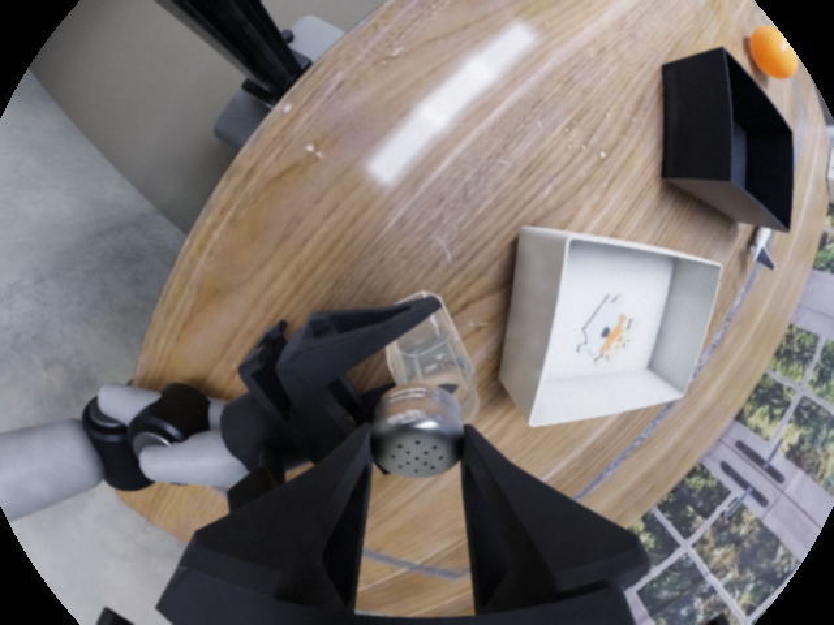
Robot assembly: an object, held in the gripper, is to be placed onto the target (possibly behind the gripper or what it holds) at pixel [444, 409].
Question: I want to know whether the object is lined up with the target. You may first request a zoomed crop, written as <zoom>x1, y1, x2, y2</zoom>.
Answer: <zoom>300, 300, 520, 520</zoom>
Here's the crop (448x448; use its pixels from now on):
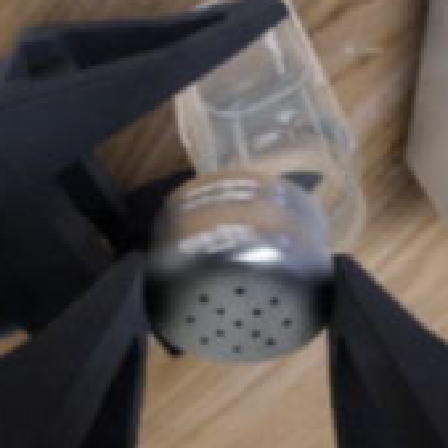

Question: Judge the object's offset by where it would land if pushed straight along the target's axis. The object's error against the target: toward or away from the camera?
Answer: Toward

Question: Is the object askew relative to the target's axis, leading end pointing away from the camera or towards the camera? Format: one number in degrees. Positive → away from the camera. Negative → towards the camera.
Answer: -5

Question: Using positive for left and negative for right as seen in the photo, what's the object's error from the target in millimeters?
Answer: +10.9 mm

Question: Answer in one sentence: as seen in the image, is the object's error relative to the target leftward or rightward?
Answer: Its error is leftward.

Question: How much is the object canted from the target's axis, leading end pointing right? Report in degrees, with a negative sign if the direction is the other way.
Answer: 8

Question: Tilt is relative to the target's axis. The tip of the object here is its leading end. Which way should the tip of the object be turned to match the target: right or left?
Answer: Left
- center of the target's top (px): [294, 223]
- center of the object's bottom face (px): [240, 237]
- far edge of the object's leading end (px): [256, 292]
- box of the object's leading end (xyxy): [152, 169, 327, 293]
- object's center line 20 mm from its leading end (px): [238, 318]
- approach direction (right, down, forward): [-0.10, -0.33, 0.94]
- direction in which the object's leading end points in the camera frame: [0.01, -0.43, 0.90]
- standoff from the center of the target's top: 5.6 mm
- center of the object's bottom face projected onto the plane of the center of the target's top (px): [237, 220]
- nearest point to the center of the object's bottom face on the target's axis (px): [299, 240]
